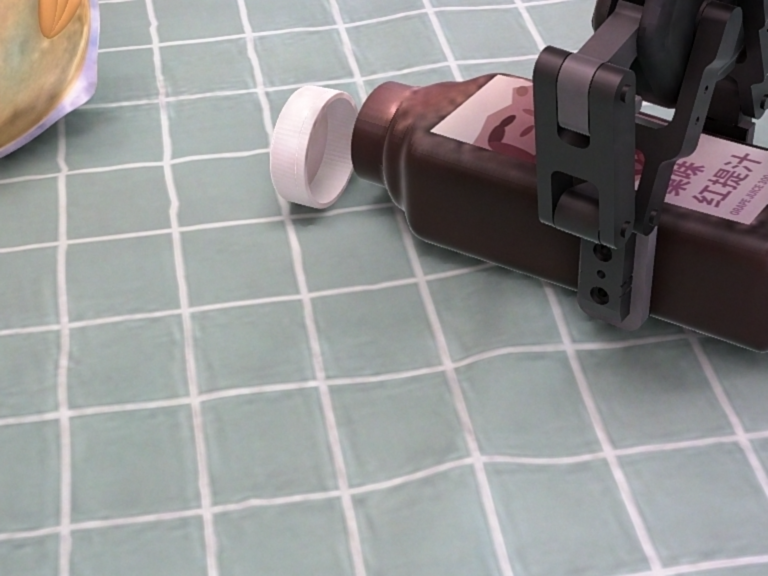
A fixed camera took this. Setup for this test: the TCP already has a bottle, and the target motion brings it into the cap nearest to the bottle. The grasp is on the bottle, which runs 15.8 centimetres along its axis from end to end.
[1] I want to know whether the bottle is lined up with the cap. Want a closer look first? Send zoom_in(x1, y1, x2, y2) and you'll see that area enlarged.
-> zoom_in(190, 0, 530, 340)
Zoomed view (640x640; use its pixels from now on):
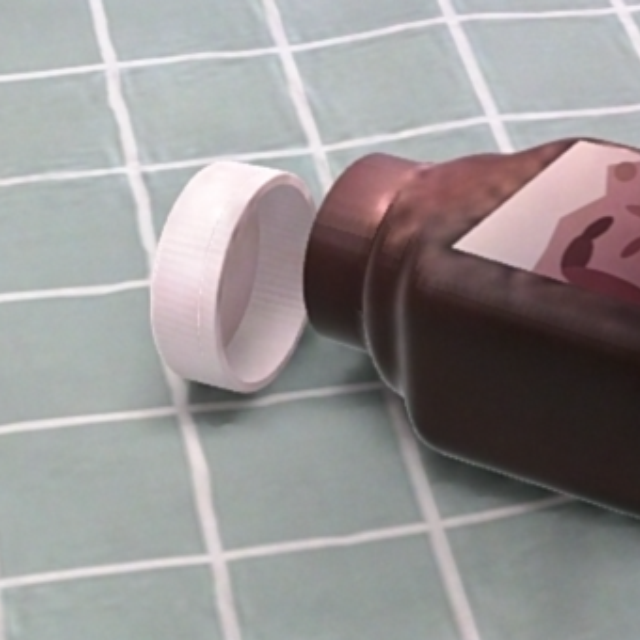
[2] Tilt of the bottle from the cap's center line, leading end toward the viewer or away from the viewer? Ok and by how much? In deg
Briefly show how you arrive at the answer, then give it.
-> If it were straight, the bottle would be seen about 66° from end-on
It's seen about 60° from end-on
Its tail end leans 66 - 60 = 6° toward the viewer, so its leading end points away from the viewer
=> away, 6°
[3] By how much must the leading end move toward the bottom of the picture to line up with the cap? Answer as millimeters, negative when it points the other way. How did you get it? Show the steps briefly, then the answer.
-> Leading end at (358, 246), cap at (268, 283)
Gap along the axis ≈ 11.2 mm
Pushed straight in, it lands at (304, 235)
Its miss has a component of 55.0 px toward the top of the picture
Scale that way ≈ 5.48 px/mm
Offset = 55.0 / 5.48 = 10.0 mm
=> 10.0
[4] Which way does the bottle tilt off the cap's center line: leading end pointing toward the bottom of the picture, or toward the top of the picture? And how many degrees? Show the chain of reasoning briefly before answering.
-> Leading end at (358, 246)
50 mm back along its center line: (593, 318)
If it were straight, that would be at (610, 302)
The difference has a component of 19.3 px toward the bottom of the picture
At about 5.7 px/mm, that's 19.3 / 5.7 = 3.4 mm
Its tail end leans asin(3.4 / 50) = 4° that way, so its leading end points toward the top of the picture
=> up, 4°
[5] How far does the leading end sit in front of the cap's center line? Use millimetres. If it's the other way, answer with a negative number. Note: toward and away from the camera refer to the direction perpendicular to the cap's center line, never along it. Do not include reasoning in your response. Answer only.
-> -10.3
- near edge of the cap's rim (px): (224, 274)
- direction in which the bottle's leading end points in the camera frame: [-0.83, -0.29, 0.48]
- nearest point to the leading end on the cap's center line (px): (323, 295)
